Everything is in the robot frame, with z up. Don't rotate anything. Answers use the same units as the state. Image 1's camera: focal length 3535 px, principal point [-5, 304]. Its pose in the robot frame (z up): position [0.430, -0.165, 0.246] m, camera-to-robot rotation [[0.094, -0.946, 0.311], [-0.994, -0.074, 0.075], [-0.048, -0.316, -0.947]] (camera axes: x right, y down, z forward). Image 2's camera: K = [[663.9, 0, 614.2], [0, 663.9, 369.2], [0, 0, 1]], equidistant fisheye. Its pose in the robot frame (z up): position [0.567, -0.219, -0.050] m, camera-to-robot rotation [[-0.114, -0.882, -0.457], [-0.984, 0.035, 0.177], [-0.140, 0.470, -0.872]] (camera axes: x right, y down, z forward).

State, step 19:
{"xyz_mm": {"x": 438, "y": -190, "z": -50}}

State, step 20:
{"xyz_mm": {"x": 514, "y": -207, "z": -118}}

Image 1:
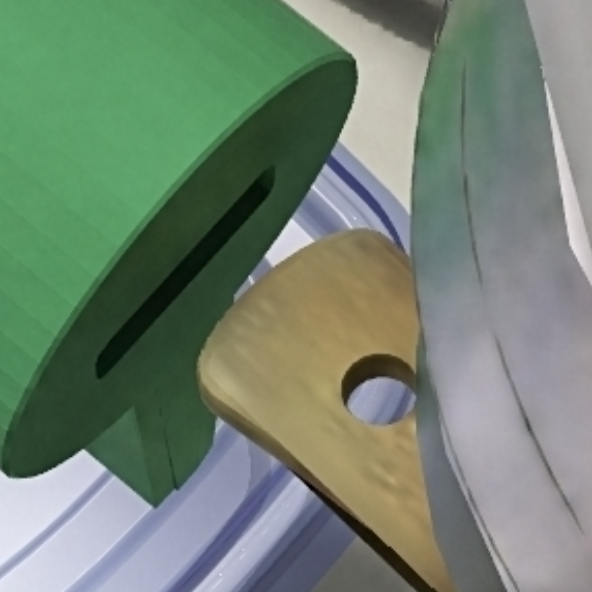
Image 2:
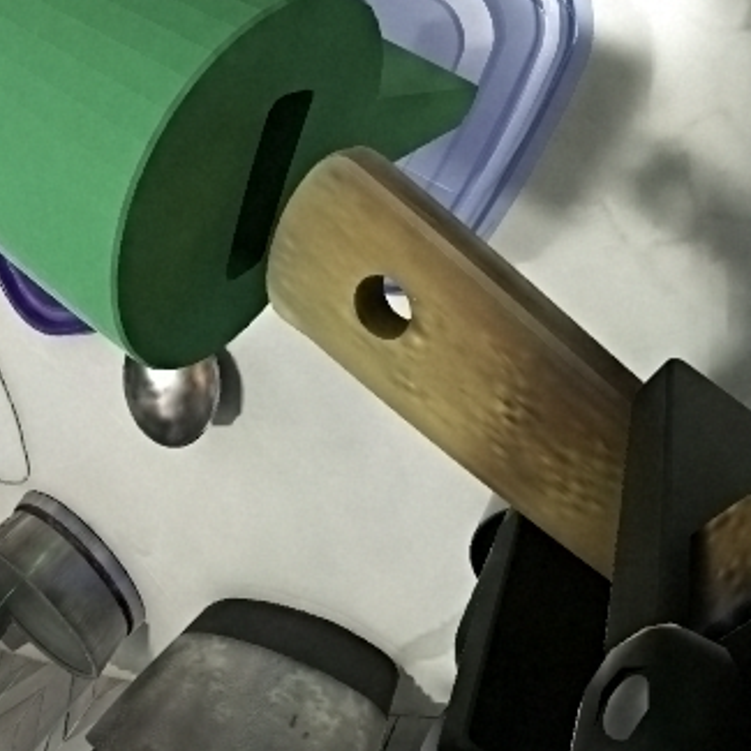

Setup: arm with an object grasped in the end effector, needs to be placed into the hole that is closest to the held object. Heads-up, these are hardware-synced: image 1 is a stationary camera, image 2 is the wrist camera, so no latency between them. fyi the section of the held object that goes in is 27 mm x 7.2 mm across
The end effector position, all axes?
{"x": 514, "y": -207, "z": -118}

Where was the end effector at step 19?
{"x": 438, "y": -190, "z": -50}
